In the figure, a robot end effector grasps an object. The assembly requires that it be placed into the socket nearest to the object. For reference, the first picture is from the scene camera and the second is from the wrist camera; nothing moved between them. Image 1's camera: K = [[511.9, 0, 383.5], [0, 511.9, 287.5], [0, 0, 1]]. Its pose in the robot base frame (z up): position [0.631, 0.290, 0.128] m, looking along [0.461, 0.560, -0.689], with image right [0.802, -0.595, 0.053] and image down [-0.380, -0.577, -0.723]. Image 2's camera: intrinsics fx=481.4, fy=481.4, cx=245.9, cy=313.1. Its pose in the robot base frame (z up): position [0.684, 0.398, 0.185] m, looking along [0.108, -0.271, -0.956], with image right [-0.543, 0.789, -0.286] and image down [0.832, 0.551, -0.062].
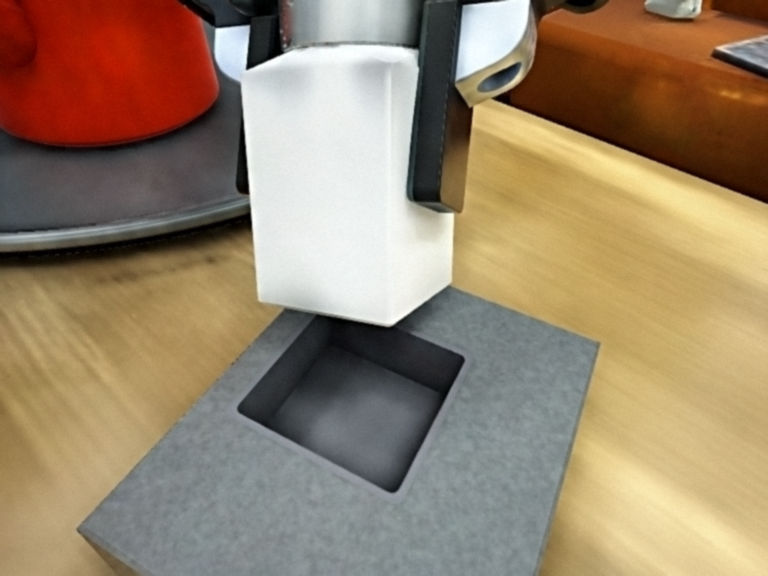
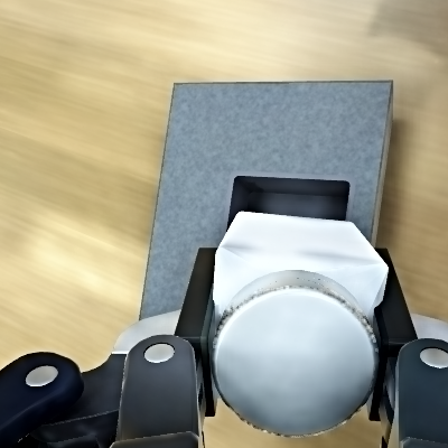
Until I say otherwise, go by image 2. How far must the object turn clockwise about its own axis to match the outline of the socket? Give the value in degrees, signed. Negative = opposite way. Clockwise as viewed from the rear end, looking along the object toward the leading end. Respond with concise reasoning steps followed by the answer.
Across its leading end, its midline runs from (232, 267) to (345, 278)
Matched to the socket, that would run from (232, 267) to (345, 277)
So it's rolled about 1° clockwise
Answer: -1
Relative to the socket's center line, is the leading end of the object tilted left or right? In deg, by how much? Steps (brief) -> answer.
Leading end at (288, 272)
50 mm back along its center line: (292, 337)
If it were straight, that would be at (240, 238)
The difference has a component of 45.5 px right
At about 4.68 px/mm, that's 45.5 / 4.68 = 9.7 mm
Its rear end leans asin(9.7 / 50) = 11° that way, so its leading end points left
Answer: 11° left
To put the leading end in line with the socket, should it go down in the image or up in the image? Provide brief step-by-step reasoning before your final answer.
Leading end at (288, 272), socket at (282, 236)
Gap along the axis ≈ 14.3 mm
Pushed straight in, it lands at (297, 278)
Its miss has a component of 42.7 px down in the image
Scale that way ≈ 2.94 px/mm
Offset = 42.7 / 2.94 = 14.5 mm
Answer: Up
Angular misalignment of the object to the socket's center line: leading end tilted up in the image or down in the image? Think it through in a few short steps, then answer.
Leading end at (288, 272)
50 mm back along its center line: (292, 337)
If it were straight, that would be at (240, 238)
The difference has a component of 97.7 px down in the image
At about 4.79 px/mm, that's 97.7 / 4.79 = 20.4 mm
Its rear end leans asin(20.4 / 50) = 24° that way, so its leading end points up in the image
Answer: Up
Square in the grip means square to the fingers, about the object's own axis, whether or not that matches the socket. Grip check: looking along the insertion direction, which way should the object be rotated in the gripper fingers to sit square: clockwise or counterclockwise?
Counterclockwise
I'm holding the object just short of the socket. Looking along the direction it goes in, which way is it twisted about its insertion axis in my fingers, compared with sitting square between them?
Clockwise
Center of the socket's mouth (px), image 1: (357, 382)
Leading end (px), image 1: (360, 294)
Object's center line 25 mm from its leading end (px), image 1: (358, 188)
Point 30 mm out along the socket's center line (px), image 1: (359, 291)
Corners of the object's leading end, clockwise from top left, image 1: (255, 304), (337, 269), (453, 284), (392, 329)
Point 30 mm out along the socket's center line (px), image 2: (259, 213)
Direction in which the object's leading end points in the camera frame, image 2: [0.07, -0.35, 0.93]
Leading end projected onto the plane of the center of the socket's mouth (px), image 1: (358, 333)
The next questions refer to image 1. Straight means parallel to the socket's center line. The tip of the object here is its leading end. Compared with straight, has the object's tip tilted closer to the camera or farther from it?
Closer to the camera.
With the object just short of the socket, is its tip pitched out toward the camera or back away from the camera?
Out toward the camera
